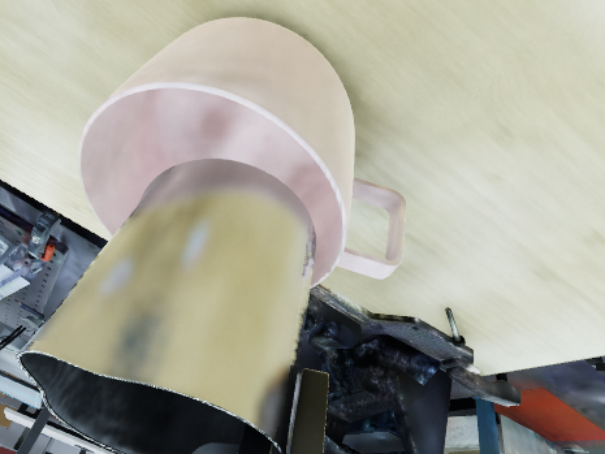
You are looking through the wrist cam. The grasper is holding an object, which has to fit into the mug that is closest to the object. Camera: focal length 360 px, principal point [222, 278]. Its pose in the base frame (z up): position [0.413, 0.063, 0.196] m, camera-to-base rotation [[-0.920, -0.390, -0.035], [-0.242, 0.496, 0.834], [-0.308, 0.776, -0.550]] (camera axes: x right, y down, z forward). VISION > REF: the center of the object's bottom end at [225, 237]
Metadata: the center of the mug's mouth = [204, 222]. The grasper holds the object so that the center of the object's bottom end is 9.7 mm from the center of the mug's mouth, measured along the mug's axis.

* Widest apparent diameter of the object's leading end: 178 px
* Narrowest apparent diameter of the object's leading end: 133 px
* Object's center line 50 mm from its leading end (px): [194, 334]
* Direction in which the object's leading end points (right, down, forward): [0.21, -0.73, 0.65]
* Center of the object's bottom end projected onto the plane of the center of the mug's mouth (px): [231, 221]
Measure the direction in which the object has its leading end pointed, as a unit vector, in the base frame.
[0.07, 0.13, -0.99]
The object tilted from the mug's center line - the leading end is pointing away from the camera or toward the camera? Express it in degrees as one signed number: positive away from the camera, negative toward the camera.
8
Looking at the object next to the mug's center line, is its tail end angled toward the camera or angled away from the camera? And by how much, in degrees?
Toward, 8 degrees
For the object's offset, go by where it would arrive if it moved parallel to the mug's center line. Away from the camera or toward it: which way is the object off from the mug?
toward
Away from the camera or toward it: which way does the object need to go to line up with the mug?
away
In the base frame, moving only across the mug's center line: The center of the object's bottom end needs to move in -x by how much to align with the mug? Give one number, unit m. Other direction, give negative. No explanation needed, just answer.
-0.011
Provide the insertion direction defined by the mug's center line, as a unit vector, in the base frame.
[0.00, 0.00, -1.00]
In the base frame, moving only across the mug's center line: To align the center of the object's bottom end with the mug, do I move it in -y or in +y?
+y
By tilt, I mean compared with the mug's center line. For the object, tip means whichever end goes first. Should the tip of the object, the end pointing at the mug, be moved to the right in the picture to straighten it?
Yes
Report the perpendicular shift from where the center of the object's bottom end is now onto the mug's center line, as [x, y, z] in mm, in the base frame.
[11.4, 8.1, 0.0]
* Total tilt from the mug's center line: 8 degrees
